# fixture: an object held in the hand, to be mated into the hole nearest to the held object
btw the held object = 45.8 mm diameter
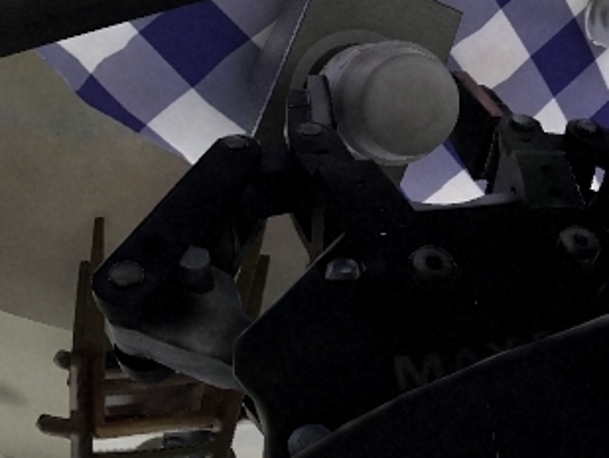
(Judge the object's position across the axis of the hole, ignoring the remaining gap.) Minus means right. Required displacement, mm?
2 mm
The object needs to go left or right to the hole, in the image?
Left
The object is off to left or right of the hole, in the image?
Right
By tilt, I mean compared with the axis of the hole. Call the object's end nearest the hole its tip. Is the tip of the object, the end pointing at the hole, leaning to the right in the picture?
Yes
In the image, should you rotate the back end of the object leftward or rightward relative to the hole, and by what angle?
Rightward, 5°
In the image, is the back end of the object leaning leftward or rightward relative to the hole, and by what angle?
Leftward, 5°
